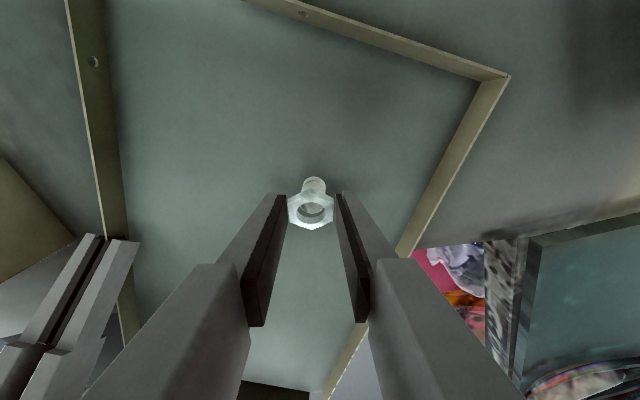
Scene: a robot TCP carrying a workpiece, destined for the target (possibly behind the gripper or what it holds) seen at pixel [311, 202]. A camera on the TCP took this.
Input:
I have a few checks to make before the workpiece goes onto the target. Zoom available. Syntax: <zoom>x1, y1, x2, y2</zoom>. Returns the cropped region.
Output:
<zoom>260, 160, 360, 260</zoom>
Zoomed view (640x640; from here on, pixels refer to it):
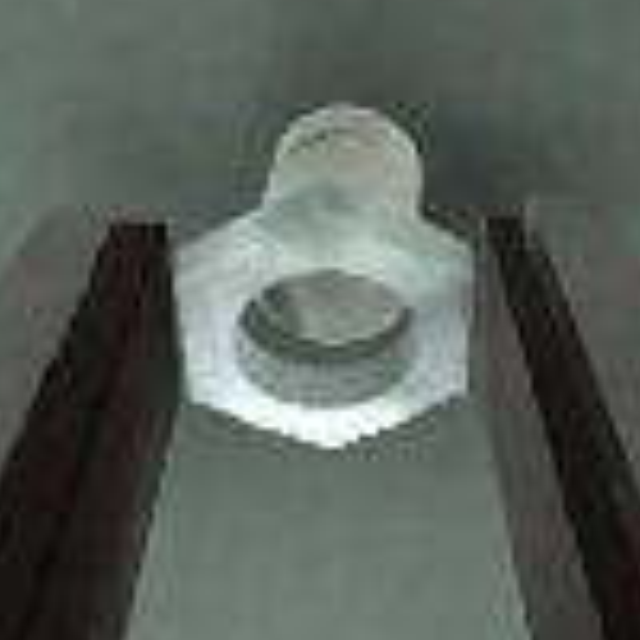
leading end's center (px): [326, 302]
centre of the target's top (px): [331, 272]
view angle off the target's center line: 25°
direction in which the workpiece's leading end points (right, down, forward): [-0.04, -0.64, 0.77]
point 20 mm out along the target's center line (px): [304, 441]
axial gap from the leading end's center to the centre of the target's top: 3.2 mm
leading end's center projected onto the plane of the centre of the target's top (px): [329, 280]
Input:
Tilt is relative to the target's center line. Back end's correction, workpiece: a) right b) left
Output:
b
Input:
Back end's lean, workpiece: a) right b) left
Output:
a
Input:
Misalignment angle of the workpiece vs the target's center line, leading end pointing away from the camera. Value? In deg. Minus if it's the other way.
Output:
-15
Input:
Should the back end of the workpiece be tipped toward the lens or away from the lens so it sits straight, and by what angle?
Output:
Toward the lens, 15°
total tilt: 16°
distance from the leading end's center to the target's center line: 0.6 mm
